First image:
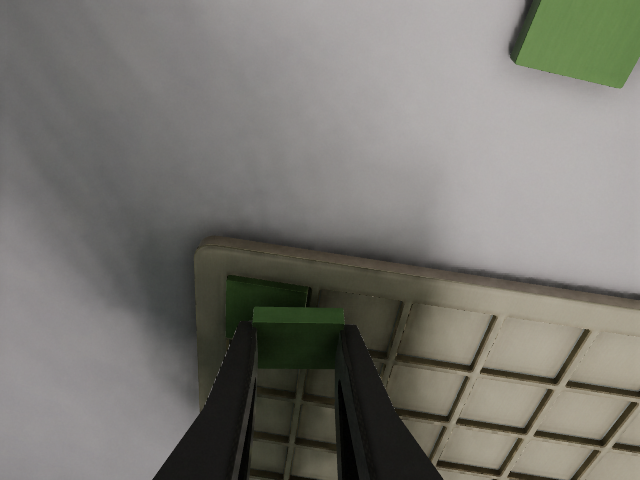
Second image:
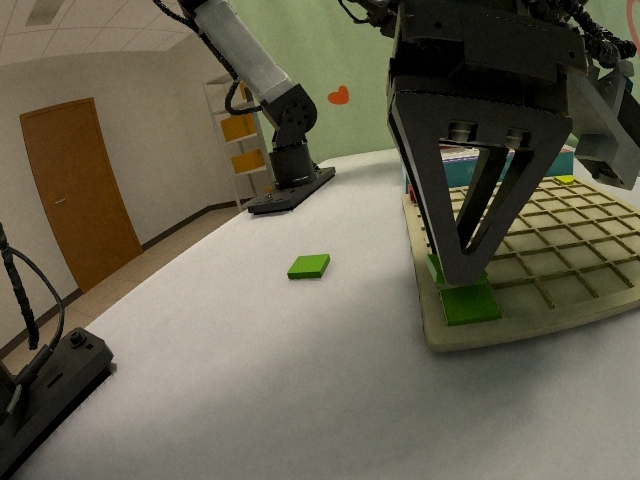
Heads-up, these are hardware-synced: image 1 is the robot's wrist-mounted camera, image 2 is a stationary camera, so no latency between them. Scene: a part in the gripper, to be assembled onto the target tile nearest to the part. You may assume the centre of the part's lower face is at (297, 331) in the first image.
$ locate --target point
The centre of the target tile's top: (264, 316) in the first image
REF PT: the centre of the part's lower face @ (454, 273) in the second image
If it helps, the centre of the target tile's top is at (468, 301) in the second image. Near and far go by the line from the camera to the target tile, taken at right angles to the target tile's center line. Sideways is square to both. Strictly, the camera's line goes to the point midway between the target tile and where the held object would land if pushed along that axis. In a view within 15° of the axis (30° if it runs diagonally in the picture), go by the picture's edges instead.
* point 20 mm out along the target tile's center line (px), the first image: (250, 364)
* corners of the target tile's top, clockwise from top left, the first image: (225, 279), (307, 292), (299, 350), (224, 338)
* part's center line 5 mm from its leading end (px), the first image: (297, 346)
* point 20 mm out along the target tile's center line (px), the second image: (470, 264)
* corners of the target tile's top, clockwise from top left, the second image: (439, 289), (486, 282), (501, 314), (447, 322)
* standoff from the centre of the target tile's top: 9.2 mm
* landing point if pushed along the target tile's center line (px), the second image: (454, 288)
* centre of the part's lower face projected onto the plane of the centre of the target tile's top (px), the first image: (301, 311)
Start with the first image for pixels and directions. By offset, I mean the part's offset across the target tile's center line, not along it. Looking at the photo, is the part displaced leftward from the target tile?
No
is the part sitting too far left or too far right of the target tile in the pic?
too far right
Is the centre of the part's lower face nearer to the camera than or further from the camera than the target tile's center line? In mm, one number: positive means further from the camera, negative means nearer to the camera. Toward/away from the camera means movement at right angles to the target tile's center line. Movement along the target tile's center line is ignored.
-6.0
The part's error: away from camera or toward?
Toward the camera.
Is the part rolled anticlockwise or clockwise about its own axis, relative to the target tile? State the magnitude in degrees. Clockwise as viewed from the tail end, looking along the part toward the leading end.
anticlockwise, 3°
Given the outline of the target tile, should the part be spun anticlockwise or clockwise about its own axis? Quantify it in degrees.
clockwise, 3°
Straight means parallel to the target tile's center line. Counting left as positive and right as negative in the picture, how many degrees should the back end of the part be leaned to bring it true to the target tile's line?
9°
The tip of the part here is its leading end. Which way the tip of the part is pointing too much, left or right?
It points too much to the left.
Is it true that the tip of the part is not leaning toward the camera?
No
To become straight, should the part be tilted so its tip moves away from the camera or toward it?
It should be tilted so its tip moves away from the camera.
